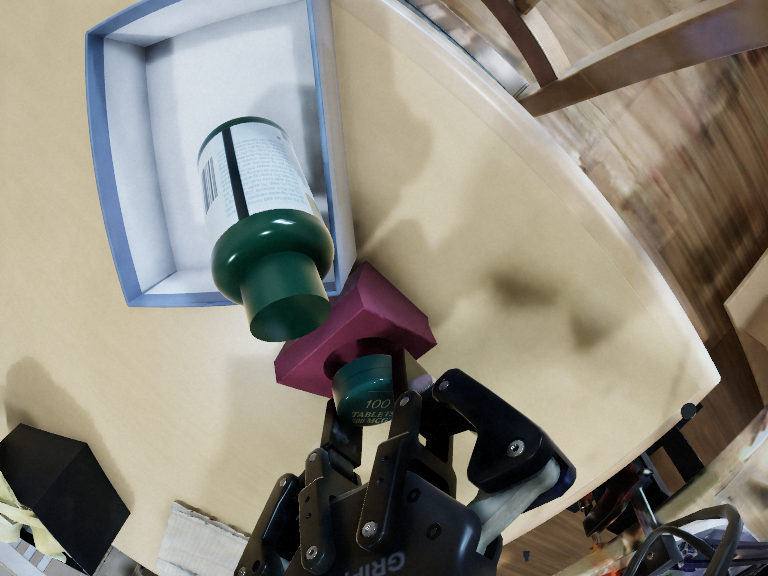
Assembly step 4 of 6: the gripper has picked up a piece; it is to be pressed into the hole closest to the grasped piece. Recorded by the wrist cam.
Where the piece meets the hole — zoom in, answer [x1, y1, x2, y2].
[290, 300, 450, 460]
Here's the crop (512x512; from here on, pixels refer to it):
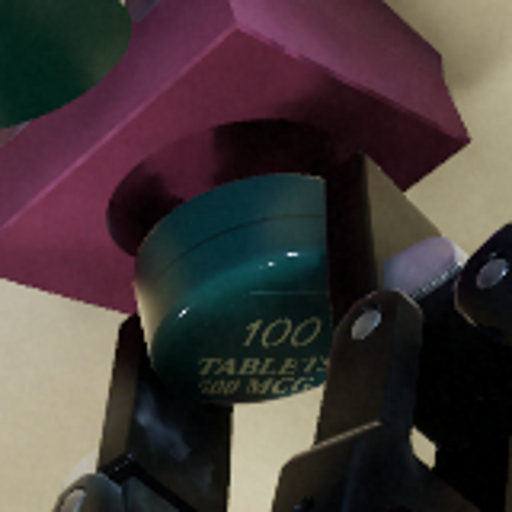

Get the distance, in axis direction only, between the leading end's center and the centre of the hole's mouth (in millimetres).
11.2 mm

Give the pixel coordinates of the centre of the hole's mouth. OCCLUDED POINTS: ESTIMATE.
[230, 199]

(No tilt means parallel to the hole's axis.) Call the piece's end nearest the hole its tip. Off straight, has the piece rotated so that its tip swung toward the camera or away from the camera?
Away from the camera

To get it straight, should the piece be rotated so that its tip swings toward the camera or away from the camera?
Toward the camera

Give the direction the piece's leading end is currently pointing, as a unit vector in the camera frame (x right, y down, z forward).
[-0.28, -0.62, 0.74]

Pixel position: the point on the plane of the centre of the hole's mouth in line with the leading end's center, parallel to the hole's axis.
[234, 197]

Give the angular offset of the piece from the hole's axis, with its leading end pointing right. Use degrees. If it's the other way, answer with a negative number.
-1

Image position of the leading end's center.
[250, 252]

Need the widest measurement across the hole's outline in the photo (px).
251 px

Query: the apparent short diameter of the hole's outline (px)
138 px

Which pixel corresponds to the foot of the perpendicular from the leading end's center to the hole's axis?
[247, 254]

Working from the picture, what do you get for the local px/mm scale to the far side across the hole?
3.3

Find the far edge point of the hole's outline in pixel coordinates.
[249, 260]
